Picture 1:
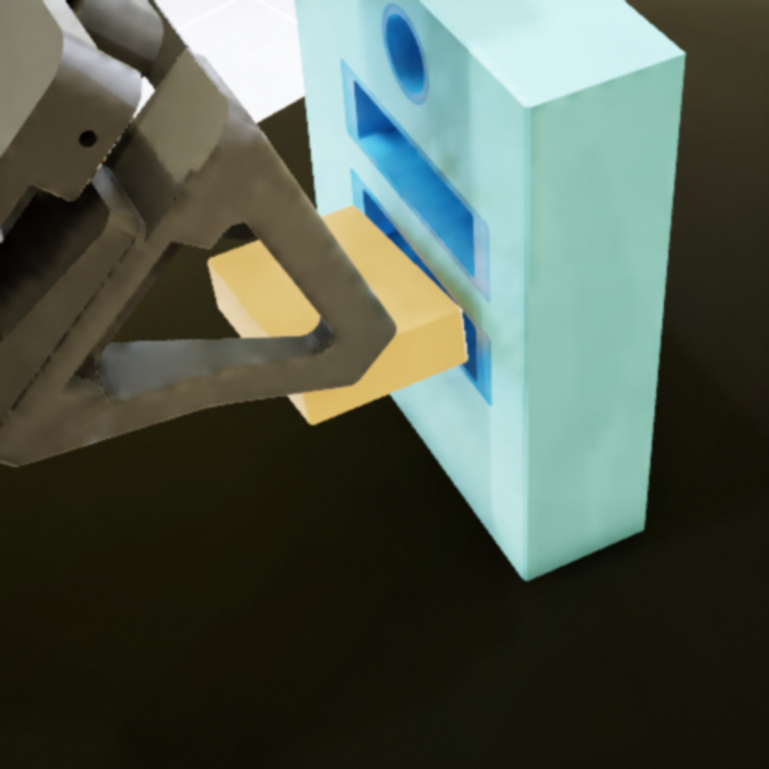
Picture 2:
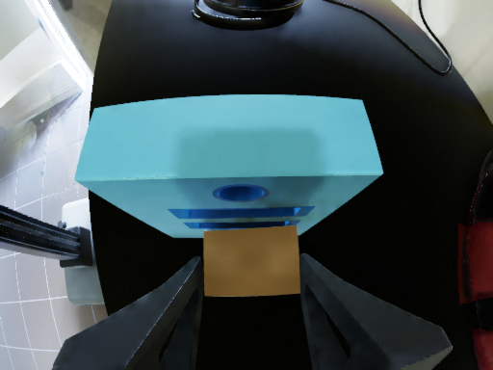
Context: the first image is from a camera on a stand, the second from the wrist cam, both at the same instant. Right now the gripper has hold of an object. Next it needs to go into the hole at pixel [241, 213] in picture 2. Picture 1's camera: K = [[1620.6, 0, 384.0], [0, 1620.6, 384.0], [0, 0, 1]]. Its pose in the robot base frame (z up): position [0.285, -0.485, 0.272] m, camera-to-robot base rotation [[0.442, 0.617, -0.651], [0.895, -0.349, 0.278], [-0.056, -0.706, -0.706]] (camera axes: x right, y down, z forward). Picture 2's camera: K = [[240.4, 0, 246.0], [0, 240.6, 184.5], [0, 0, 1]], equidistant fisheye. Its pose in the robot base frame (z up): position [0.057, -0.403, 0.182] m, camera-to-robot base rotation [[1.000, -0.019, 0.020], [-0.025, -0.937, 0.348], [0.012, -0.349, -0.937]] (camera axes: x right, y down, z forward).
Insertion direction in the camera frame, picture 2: [-0.02, -0.94, 0.35]
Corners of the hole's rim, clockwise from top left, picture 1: (353,78), (473,215), (474,279), (358,140)
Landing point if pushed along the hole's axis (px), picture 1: (426,272)
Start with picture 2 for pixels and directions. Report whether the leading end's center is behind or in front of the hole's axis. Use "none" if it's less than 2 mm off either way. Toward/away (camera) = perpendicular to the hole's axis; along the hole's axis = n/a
Behind
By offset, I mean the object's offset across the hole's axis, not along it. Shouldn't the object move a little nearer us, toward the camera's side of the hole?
Yes
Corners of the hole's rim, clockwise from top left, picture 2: (181,210), (301,207), (294,215), (189,218)
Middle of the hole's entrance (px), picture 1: (411,175)
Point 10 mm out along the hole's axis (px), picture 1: (365,191)
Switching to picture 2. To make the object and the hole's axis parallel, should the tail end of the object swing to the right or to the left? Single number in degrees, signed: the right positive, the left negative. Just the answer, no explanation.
-1
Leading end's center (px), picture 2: (250,230)
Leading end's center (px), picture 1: (409,279)
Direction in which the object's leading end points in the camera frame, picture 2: [-0.04, -0.94, 0.34]
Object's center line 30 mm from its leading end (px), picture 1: (274,332)
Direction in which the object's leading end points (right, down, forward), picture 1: [0.89, -0.36, 0.28]
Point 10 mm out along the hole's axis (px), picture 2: (242,236)
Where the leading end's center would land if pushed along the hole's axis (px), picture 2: (250,223)
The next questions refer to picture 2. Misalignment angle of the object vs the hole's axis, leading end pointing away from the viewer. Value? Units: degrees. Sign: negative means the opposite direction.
-1
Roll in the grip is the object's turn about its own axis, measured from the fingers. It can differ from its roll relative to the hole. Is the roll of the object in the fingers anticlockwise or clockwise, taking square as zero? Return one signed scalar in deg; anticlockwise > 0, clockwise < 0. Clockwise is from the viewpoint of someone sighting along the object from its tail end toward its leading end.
8
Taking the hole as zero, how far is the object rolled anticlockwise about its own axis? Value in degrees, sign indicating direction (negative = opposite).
9
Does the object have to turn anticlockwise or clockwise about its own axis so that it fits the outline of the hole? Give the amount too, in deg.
Clockwise, 9°
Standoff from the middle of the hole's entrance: 3.9 mm
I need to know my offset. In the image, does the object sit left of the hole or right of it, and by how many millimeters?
Right of it, 4.1 mm
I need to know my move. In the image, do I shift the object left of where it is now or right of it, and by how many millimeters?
Left of it, 4.1 mm
